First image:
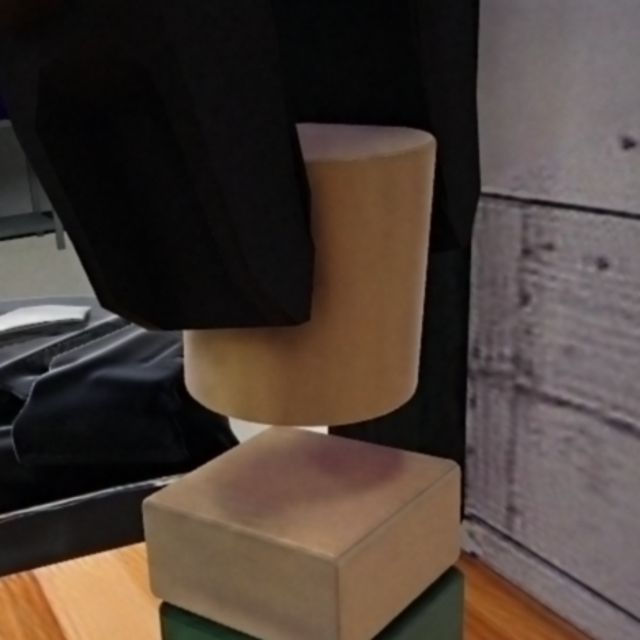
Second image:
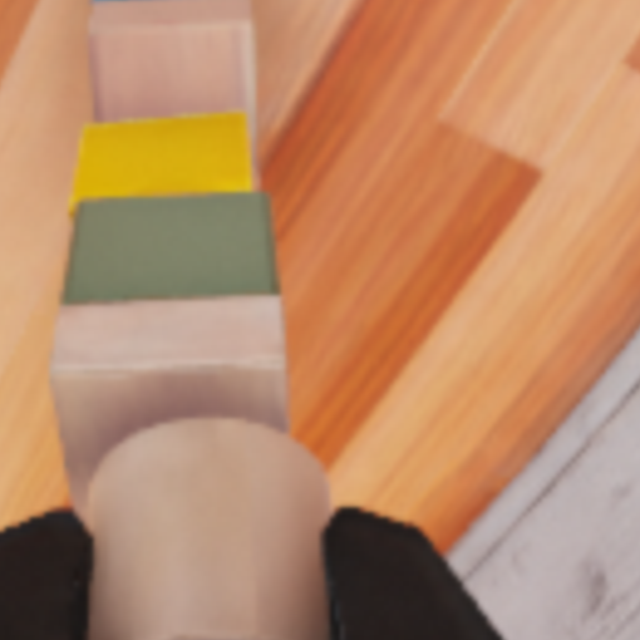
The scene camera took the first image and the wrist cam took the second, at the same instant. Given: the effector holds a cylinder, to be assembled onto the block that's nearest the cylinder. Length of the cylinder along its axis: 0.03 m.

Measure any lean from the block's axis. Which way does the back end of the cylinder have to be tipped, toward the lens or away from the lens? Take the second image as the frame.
Toward the lens

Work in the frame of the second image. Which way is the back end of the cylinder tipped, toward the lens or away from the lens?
Away from the lens

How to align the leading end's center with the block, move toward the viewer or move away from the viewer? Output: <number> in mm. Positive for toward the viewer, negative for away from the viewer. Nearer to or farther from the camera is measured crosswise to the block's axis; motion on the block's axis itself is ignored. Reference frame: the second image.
-3.1
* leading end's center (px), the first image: (298, 382)
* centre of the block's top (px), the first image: (300, 478)
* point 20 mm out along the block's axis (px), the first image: (293, 326)
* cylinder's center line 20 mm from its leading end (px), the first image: (302, 226)
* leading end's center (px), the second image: (209, 498)
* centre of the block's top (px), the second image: (174, 454)
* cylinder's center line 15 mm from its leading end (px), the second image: (211, 598)
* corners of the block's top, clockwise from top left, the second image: (45, 370), (288, 361), (291, 526), (75, 534)
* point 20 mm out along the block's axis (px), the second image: (172, 569)
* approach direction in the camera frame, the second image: [-0.03, -0.51, 0.86]
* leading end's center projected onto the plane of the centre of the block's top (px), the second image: (209, 437)
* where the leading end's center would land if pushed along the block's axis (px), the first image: (301, 461)
